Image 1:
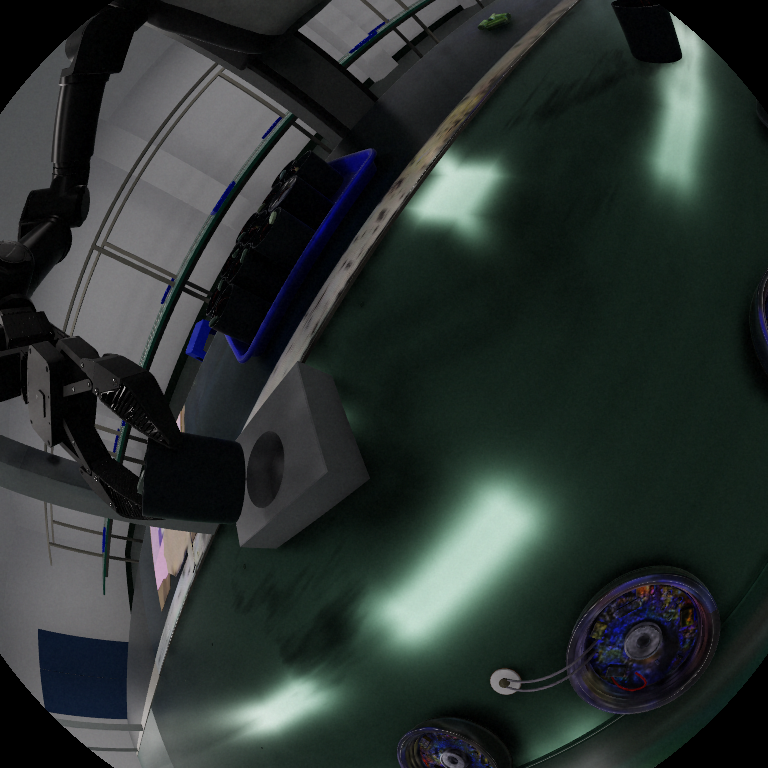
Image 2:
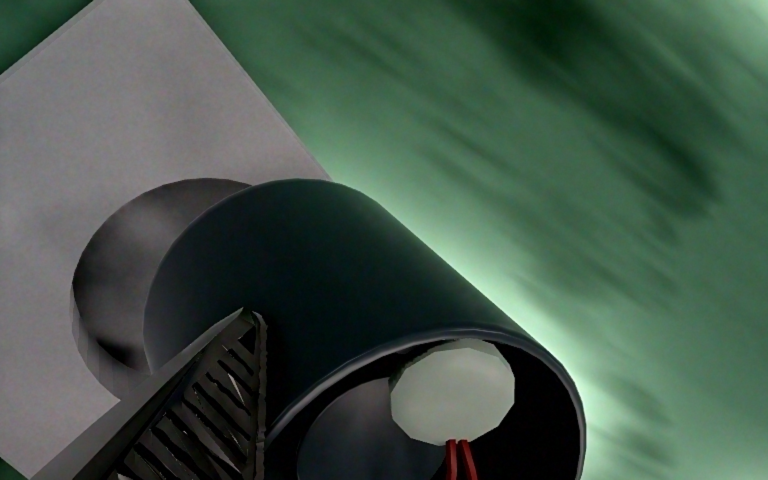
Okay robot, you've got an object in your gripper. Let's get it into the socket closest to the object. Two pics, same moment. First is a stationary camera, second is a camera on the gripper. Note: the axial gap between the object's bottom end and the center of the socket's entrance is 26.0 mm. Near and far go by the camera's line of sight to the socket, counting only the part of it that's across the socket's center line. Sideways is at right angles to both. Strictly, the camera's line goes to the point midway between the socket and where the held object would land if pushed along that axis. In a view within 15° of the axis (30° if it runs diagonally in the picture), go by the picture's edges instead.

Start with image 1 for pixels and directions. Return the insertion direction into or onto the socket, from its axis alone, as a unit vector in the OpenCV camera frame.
[0.65, 0.31, 0.69]

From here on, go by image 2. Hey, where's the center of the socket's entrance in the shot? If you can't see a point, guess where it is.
(206,304)

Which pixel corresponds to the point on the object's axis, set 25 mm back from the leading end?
(322,364)

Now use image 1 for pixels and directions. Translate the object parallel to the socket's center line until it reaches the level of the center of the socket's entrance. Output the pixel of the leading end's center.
(264,487)

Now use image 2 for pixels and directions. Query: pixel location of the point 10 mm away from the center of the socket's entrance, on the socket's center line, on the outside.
(211,318)

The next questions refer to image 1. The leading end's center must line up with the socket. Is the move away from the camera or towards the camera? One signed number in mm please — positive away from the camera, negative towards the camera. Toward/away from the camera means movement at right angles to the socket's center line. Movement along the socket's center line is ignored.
6

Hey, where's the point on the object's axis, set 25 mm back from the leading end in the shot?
(202,479)

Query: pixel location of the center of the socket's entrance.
(263,469)

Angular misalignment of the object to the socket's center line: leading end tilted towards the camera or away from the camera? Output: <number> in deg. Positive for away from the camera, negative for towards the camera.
-8

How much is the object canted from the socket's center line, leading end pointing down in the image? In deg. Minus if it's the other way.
-4

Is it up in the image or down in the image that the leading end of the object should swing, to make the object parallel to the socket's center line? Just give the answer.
Down

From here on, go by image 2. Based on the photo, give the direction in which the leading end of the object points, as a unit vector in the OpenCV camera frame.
[-0.40, -0.38, 0.84]

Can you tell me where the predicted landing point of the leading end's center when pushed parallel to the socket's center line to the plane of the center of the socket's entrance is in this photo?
(263,272)

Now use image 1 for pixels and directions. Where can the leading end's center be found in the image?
(234,482)

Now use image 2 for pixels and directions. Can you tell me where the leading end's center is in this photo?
(285,307)

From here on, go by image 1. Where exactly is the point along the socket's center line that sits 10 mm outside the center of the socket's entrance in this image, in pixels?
(252,467)

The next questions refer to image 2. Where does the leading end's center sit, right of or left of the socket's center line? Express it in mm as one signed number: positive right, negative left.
16

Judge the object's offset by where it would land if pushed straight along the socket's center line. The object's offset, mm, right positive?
16 mm

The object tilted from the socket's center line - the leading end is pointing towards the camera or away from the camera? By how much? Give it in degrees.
9 deg towards

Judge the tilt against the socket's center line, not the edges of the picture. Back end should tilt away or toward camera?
toward
